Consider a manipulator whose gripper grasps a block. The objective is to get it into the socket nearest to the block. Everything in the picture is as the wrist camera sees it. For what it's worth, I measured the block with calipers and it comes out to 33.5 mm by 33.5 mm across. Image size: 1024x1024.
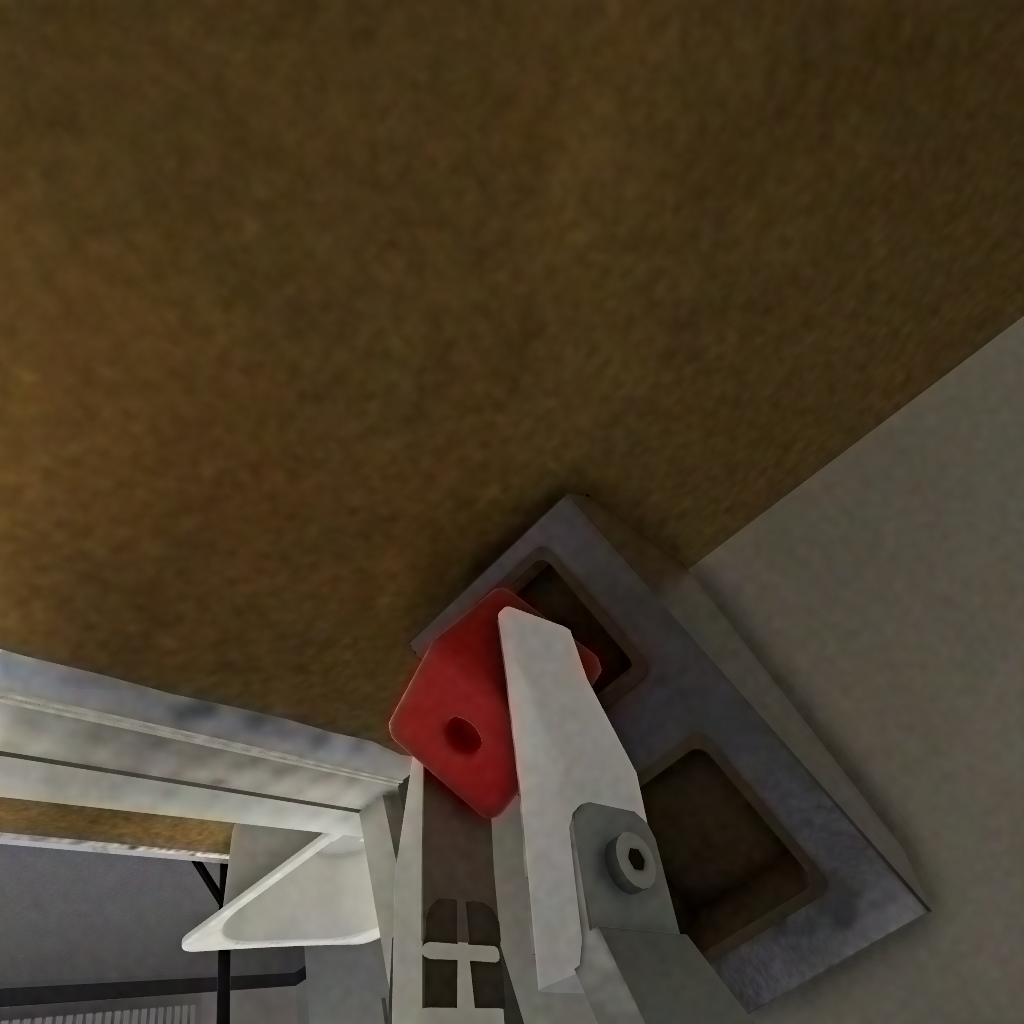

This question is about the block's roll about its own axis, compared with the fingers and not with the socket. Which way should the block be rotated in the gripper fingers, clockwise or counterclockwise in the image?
Clockwise

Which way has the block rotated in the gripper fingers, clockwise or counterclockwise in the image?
Counterclockwise

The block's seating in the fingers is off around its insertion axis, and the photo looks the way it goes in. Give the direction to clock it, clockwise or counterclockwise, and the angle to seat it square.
clockwise, 11°

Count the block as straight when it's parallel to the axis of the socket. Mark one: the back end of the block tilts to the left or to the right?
left

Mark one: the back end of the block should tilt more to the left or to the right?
right

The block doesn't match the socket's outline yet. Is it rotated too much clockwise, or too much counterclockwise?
It's rotated too much counterclockwise.

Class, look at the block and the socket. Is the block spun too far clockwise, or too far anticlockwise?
anticlockwise

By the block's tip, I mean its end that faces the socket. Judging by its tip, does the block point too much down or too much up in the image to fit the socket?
up

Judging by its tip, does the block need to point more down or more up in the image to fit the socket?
down
